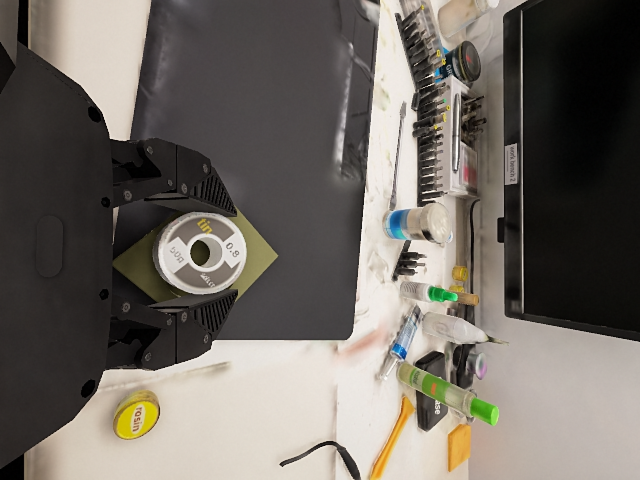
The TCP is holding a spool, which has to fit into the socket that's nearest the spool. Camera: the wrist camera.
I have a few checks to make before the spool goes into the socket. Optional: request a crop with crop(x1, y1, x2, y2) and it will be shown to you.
crop(110, 150, 290, 330)
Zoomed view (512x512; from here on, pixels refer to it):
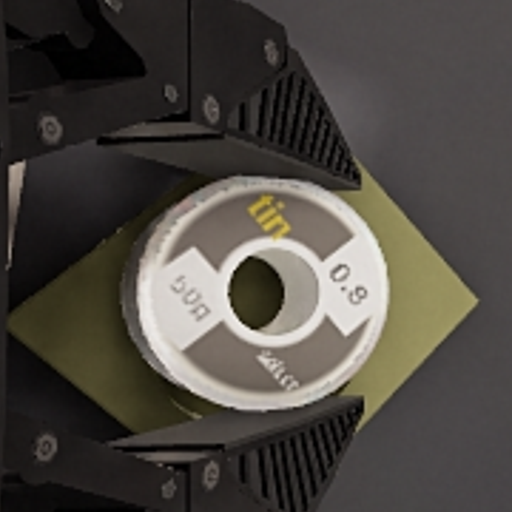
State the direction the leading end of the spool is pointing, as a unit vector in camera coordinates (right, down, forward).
[-0.62, 0.03, 0.79]
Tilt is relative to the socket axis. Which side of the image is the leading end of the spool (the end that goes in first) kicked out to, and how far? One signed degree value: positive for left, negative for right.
2.4°
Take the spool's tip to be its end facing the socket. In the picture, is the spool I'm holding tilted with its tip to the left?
Yes
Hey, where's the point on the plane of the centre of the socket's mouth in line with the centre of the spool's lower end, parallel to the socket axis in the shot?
[241, 292]
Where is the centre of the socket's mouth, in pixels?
[264, 329]
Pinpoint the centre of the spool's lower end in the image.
[244, 293]
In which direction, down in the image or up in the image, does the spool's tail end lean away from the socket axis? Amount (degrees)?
up, 1.1°
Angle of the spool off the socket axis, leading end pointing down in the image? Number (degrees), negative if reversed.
+1.1
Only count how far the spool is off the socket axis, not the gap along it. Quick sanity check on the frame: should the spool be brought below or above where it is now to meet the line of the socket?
Below
